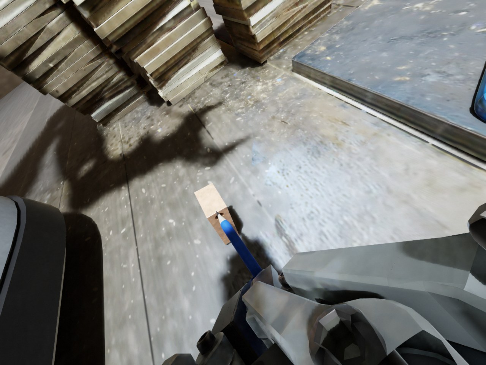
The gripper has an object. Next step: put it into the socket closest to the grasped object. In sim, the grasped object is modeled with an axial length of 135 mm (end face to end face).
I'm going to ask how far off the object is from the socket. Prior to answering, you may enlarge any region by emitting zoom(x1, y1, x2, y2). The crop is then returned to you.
zoom(180, 180, 280, 280)
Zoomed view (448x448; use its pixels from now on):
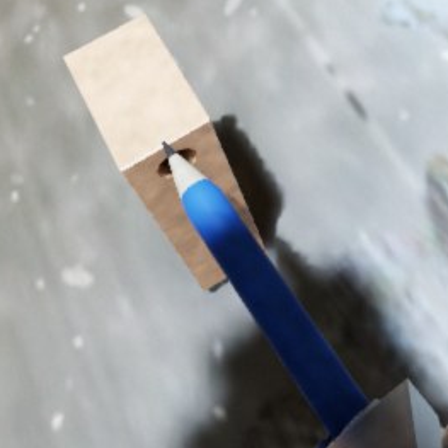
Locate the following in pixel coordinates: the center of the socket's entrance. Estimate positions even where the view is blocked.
x=177, y=163
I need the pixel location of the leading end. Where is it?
x=163, y=142
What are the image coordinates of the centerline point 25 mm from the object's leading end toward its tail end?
x=235, y=249
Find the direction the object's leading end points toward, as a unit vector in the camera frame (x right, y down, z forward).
[-0.57, -0.63, 0.53]
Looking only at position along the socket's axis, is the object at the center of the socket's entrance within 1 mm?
Yes
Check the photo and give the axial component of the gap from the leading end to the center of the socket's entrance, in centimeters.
0.01
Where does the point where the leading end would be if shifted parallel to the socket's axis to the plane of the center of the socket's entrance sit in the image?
x=162, y=141
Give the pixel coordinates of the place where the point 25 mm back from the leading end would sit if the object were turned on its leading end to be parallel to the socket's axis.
x=225, y=253
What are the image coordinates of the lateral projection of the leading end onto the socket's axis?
x=177, y=164
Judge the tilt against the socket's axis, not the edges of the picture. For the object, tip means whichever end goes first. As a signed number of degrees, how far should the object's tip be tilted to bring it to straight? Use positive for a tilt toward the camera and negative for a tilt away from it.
-2°
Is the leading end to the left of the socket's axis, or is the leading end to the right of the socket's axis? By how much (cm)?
0.04 cm left
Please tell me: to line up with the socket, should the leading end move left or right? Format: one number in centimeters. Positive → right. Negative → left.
0.04
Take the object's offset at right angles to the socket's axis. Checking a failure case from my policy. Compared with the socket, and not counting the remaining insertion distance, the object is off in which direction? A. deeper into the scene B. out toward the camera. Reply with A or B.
B
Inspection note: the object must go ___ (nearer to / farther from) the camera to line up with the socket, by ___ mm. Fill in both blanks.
Farther from, 9.7 mm
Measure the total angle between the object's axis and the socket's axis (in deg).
5
